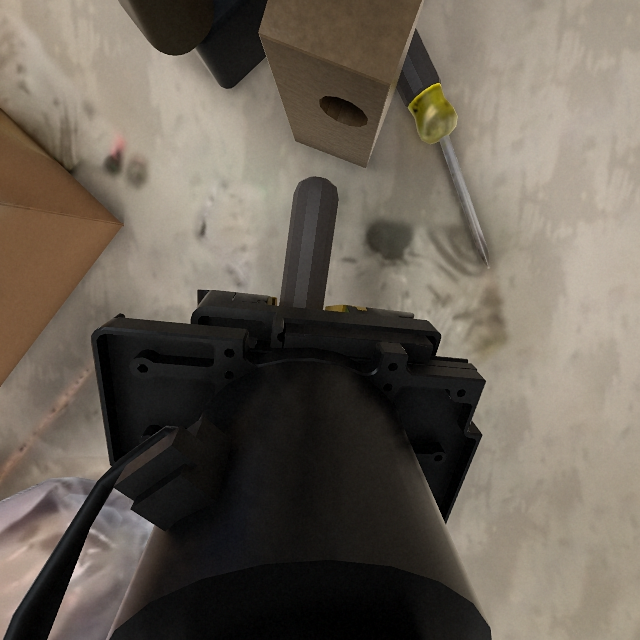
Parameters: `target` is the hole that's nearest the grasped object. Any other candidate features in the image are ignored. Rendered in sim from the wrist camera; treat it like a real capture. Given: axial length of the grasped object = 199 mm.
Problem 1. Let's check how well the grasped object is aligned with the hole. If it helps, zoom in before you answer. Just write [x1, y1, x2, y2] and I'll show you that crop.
[150, 0, 440, 290]
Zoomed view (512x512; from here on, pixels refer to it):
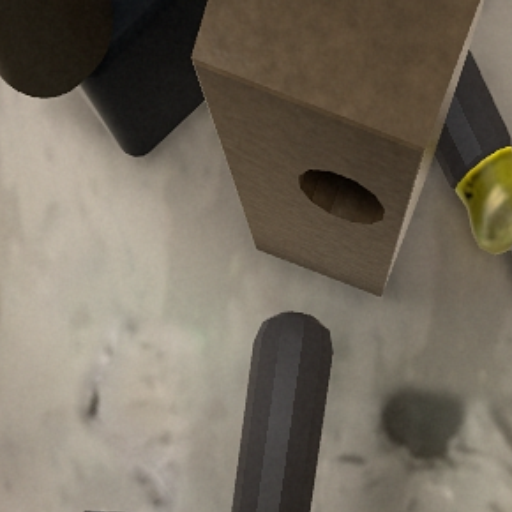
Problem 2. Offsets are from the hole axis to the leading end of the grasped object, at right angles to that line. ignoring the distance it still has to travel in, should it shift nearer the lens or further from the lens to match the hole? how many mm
nearer the lens, 4.5 mm
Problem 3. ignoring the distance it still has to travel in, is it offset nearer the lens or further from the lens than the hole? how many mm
further from the lens, 4.5 mm
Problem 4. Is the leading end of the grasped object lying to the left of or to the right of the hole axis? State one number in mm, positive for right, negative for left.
-0.5
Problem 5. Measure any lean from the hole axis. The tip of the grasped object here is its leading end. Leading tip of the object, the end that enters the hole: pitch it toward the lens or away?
Toward the lens
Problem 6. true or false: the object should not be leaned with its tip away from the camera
true
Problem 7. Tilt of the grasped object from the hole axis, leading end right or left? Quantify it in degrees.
13.0° left
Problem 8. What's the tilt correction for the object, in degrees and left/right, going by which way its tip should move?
13.0° right
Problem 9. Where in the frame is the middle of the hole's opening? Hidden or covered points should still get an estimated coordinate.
[341, 198]
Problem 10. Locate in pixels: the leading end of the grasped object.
[297, 318]
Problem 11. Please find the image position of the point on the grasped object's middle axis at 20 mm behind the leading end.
[289, 388]
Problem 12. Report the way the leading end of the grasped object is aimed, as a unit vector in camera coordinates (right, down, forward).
[0.12, -0.99, -0.11]
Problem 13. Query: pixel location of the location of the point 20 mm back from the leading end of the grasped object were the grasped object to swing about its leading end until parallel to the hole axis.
[273, 385]
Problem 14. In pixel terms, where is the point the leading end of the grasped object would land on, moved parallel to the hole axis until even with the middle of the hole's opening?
[337, 204]
